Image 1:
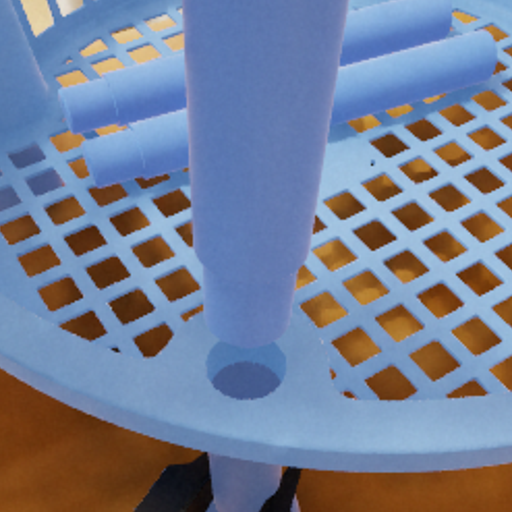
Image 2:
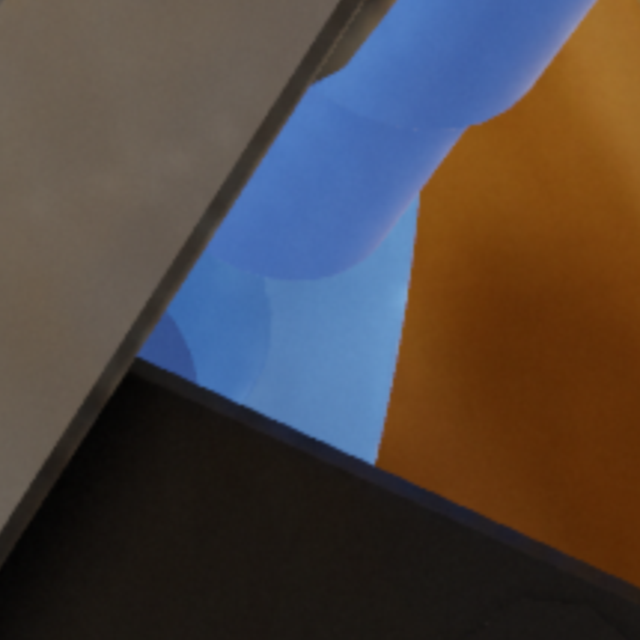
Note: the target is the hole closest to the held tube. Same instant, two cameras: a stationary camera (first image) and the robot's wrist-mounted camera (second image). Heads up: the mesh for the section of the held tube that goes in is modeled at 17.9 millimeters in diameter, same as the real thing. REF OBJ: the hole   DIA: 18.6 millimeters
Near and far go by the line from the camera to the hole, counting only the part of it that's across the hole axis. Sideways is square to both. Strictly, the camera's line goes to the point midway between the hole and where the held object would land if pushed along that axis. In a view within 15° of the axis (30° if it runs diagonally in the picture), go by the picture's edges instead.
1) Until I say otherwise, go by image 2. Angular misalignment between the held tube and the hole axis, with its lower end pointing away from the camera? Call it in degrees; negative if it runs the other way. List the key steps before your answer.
Lower end at (264, 158)
10 mm back along its center line: (324, 69)
If it were straight, that would be at (332, 76)
The difference has a component of 0.1 px away from the camera
At about 12.72 px/mm, that's 0.1 / 12.72 = 0.0 mm
Its upper end leans asin(0.0 / 10) = 0° that way
=> 0

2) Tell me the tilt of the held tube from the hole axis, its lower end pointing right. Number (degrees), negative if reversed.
+4
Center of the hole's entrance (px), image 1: (246, 365)
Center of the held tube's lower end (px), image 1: (247, 316)
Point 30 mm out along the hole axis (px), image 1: (246, 276)
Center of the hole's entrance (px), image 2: (142, 299)
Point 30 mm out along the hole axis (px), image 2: (334, 64)
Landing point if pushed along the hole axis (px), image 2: (150, 297)
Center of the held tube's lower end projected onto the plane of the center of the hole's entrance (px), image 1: (247, 366)
